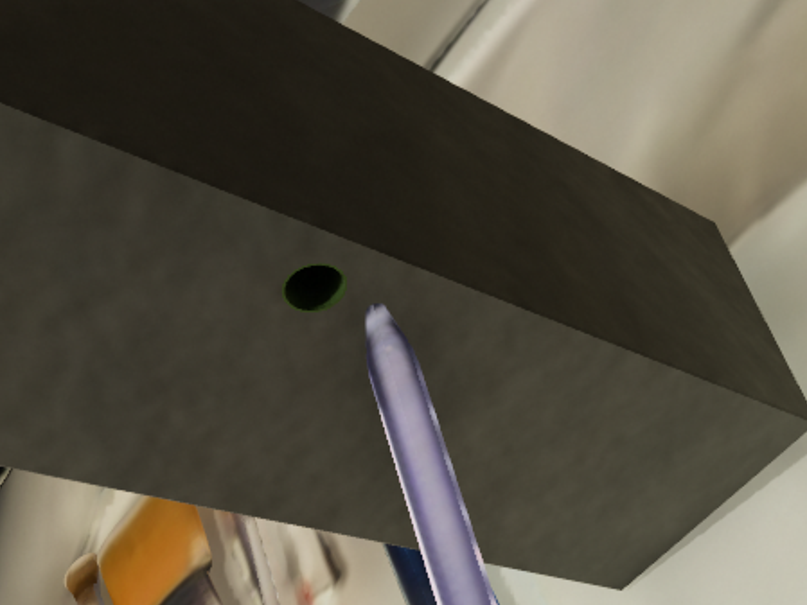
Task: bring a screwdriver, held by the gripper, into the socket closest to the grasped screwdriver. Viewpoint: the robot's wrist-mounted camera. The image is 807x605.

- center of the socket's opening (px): (314, 288)
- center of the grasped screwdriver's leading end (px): (376, 310)
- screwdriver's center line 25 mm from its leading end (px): (437, 506)
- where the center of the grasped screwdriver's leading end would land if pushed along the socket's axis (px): (353, 245)
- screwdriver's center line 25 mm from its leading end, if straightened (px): (440, 498)
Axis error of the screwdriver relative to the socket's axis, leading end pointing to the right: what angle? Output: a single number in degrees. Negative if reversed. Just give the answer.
1
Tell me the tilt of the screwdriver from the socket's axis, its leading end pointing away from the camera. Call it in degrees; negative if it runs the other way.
-3
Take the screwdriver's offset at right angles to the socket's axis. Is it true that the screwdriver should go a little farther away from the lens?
Yes
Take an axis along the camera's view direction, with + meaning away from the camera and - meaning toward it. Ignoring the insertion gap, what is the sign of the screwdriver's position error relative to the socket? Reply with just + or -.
-
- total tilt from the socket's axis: 3 degrees
